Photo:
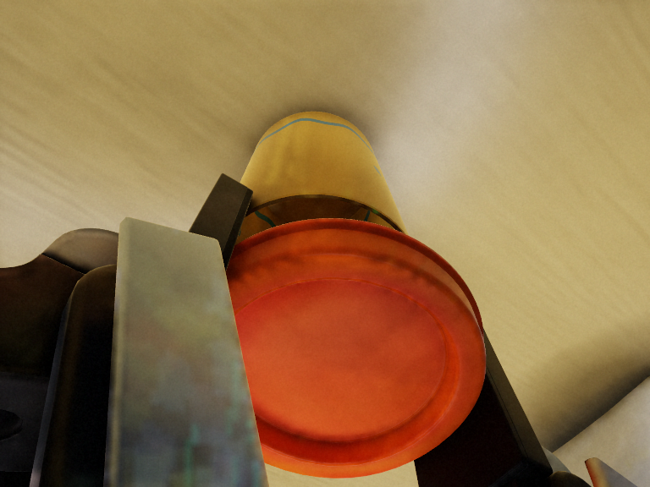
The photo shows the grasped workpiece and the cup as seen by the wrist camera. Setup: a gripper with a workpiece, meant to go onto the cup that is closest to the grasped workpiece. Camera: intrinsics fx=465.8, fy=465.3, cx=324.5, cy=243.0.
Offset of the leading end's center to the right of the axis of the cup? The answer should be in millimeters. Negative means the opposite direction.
2.0
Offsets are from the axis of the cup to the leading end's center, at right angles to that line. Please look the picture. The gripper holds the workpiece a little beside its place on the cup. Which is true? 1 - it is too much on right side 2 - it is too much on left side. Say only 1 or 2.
1
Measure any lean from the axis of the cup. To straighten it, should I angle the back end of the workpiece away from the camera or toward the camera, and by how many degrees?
Away from the camera, 4.8 degrees
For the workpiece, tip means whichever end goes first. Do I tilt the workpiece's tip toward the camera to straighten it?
Yes.
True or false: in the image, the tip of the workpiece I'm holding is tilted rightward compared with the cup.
True
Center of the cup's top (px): (315, 291)
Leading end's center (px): (332, 350)
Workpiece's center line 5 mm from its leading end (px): (333, 371)
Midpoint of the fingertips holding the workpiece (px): (333, 280)
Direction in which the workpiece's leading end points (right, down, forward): [-0.02, -0.50, 0.86]
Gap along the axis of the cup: 16.2 mm
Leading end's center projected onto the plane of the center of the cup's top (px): (324, 291)
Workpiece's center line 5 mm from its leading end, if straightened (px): (335, 373)
